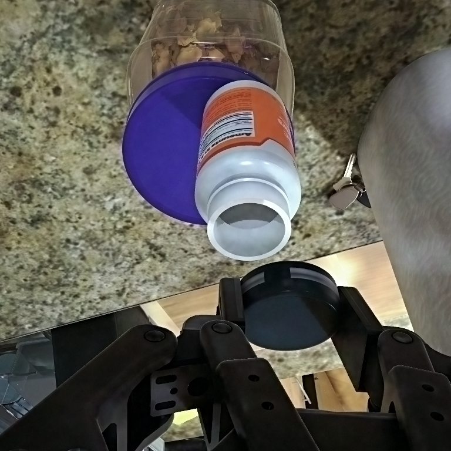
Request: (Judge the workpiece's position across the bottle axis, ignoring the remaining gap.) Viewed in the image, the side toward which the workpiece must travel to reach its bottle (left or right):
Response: Left

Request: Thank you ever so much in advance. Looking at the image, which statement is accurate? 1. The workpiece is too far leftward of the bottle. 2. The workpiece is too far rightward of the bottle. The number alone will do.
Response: 2

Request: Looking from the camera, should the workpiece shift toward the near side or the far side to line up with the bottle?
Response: Near side

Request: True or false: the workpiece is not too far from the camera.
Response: False

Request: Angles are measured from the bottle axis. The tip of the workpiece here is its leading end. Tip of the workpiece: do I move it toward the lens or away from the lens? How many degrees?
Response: Away from the lens, 3°

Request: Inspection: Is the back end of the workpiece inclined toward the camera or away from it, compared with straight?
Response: The back end is inclined 3° away from the camera.
